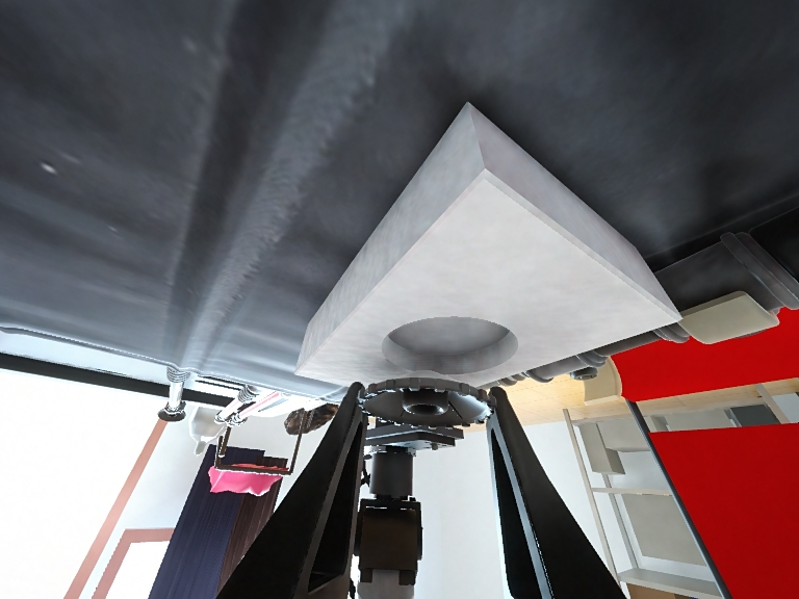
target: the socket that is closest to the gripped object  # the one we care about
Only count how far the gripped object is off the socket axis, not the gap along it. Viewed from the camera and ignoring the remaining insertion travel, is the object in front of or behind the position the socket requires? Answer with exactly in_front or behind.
behind

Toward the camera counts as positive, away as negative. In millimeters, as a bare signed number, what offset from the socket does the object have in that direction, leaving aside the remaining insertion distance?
-20.6

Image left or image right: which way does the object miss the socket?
Image left

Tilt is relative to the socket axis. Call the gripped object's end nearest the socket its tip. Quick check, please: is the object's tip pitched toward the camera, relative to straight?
No
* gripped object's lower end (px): [425, 375]
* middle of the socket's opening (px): [447, 351]
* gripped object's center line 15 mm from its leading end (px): [425, 412]
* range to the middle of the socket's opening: 9.8 cm
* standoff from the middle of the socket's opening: 1.2 mm
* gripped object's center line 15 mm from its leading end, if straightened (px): [425, 413]
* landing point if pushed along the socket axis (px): [425, 372]
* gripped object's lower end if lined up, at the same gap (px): [447, 354]
